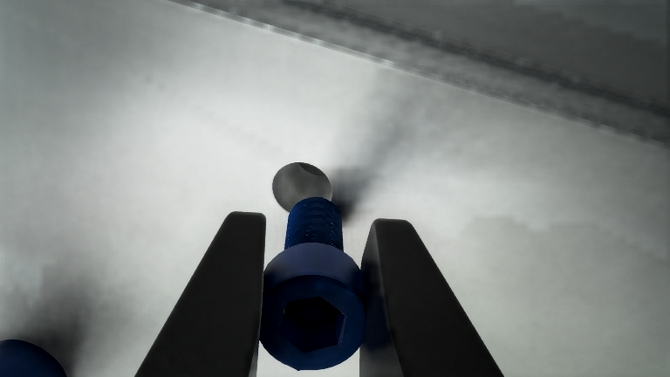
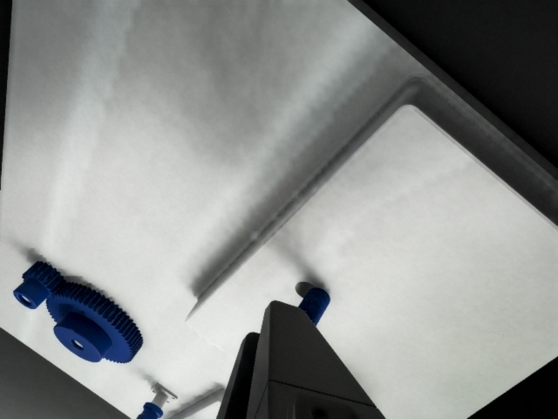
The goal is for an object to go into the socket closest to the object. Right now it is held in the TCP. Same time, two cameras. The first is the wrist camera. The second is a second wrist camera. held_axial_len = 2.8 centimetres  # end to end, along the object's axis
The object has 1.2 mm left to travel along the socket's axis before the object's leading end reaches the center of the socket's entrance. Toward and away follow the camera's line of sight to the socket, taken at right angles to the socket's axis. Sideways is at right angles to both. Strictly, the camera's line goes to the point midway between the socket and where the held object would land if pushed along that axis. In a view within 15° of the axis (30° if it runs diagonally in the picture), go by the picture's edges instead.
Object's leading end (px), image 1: (315, 220)
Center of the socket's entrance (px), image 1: (302, 190)
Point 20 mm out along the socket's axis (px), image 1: (265, 265)
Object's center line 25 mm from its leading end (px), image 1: (312, 308)
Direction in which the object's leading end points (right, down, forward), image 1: [-0.02, -0.36, 0.93]
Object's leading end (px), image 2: (319, 296)
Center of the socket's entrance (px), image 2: (307, 291)
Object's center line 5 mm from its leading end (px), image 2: (313, 305)
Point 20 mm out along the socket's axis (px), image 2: (285, 338)
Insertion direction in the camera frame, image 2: [0.39, -0.60, 0.70]
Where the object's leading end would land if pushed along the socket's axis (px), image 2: (320, 294)
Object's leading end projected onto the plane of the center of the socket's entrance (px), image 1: (316, 216)

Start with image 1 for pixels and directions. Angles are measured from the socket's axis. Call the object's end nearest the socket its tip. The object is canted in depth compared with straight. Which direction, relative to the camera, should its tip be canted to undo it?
Toward the camera

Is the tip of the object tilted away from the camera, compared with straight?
Yes

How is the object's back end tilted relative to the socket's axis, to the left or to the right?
Right

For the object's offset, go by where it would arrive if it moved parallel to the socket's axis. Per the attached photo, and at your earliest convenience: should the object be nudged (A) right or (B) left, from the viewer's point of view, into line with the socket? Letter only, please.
B

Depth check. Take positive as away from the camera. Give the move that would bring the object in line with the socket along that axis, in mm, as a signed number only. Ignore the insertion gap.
-3.2

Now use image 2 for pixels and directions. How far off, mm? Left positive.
-4.4 mm

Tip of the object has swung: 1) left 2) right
2
